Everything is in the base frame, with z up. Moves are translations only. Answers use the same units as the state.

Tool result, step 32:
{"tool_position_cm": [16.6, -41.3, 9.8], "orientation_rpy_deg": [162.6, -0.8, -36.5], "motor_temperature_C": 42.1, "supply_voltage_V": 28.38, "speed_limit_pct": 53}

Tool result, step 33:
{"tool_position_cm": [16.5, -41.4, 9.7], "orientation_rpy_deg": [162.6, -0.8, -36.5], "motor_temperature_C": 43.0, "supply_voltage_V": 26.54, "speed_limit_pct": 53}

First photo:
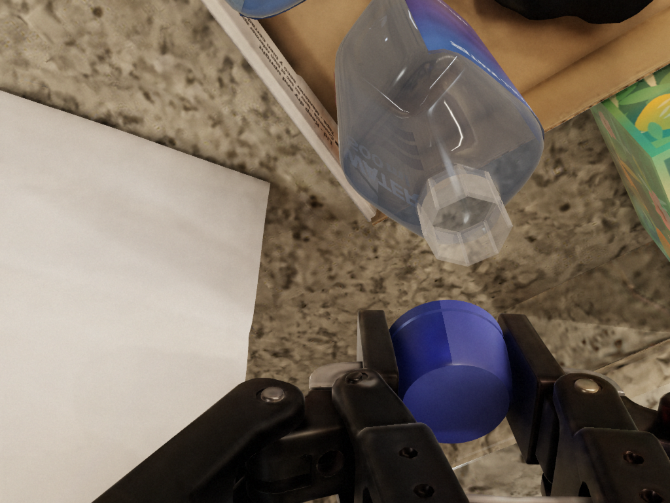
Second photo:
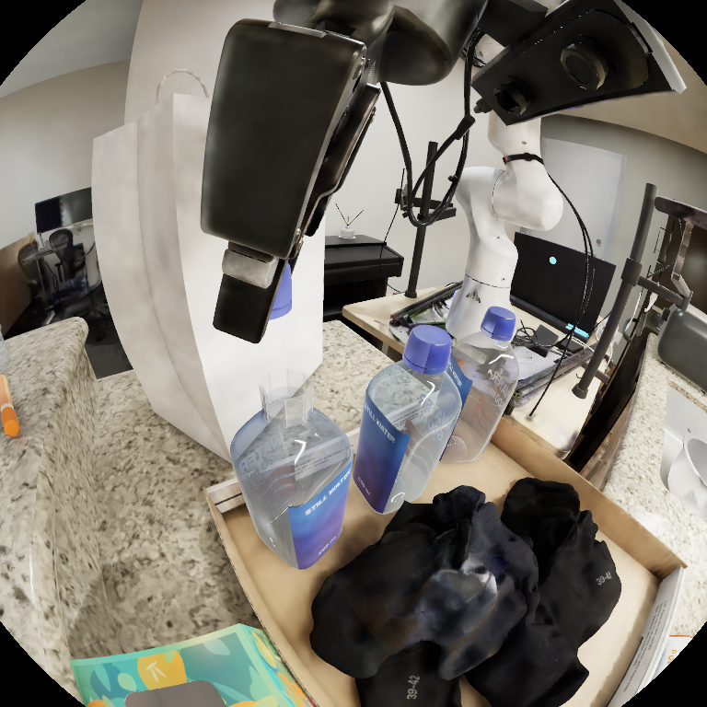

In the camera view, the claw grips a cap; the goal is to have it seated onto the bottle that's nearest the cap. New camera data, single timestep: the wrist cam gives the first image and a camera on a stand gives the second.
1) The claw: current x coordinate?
16.5

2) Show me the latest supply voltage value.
26.54 V

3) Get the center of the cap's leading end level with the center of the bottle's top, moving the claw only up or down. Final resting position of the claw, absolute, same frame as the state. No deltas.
[16.5, -41.4, 6.3]
